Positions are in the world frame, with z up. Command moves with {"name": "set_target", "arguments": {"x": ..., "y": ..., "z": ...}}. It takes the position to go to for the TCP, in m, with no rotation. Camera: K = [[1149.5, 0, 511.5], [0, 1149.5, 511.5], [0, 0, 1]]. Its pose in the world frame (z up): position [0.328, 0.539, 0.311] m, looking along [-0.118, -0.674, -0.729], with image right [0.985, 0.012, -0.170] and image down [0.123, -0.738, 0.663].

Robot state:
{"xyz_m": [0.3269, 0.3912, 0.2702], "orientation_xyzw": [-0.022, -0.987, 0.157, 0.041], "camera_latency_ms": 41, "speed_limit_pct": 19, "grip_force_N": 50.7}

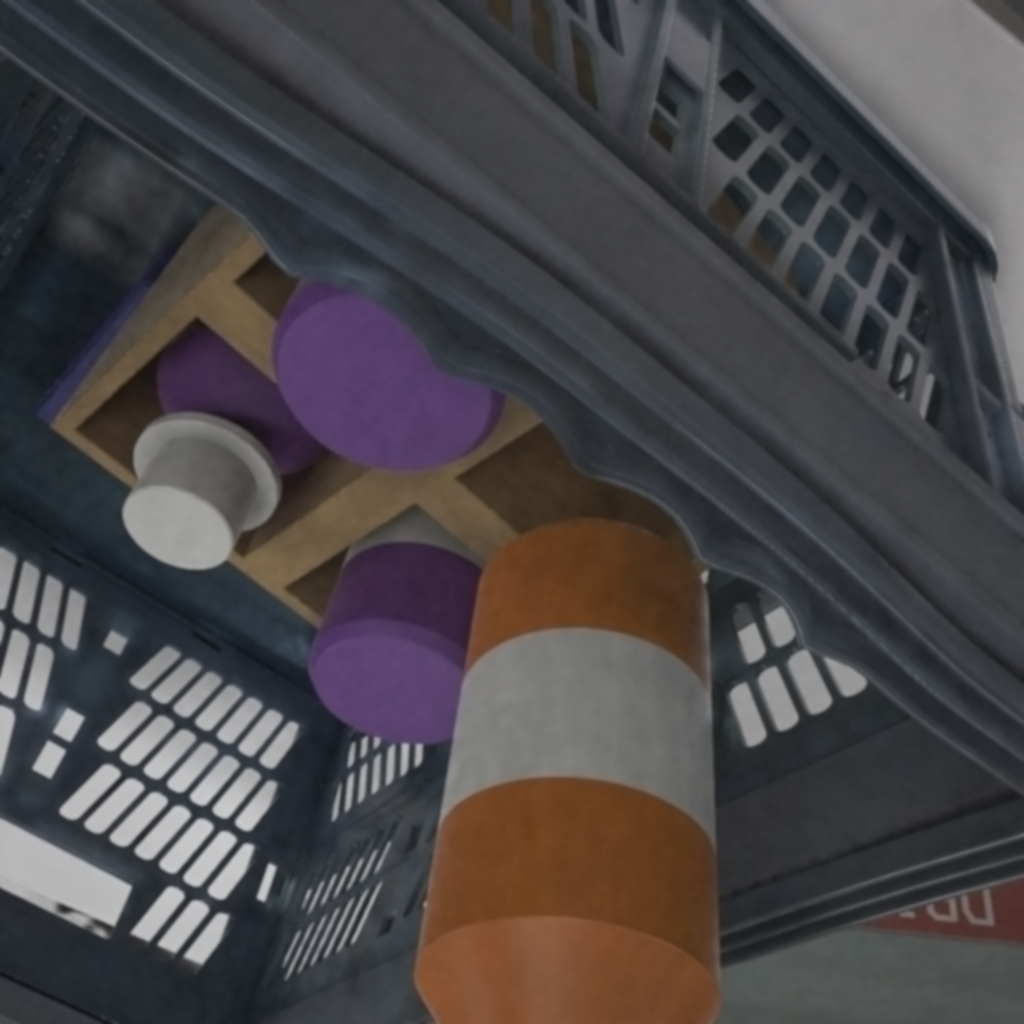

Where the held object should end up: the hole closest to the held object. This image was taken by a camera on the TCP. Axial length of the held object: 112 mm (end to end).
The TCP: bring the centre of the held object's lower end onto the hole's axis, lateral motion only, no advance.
{"name": "set_target", "arguments": {"x": 0.3276, "y": 0.3844, "z": 0.2702}}

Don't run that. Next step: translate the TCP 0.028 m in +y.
{"name": "set_target", "arguments": {"x": 0.3269, "y": 0.4192, "z": 0.2702}}
